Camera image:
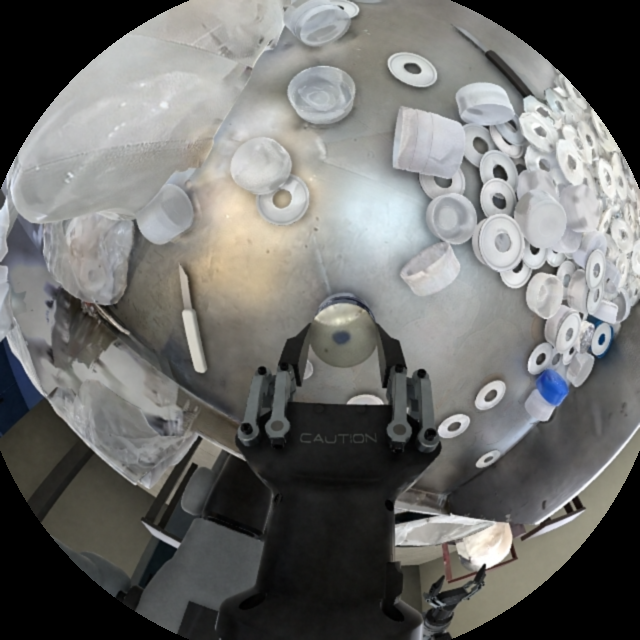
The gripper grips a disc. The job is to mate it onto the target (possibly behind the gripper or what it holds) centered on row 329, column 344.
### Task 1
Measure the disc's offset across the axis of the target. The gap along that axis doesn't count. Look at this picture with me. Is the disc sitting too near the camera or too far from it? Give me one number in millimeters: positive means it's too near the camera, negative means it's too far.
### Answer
+6.0 mm

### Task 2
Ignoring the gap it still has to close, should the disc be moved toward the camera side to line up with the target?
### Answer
No

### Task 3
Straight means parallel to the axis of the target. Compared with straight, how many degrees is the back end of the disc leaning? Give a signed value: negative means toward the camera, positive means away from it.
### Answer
-4°

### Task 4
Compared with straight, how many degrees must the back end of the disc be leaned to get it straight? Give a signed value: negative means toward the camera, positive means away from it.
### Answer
+4°
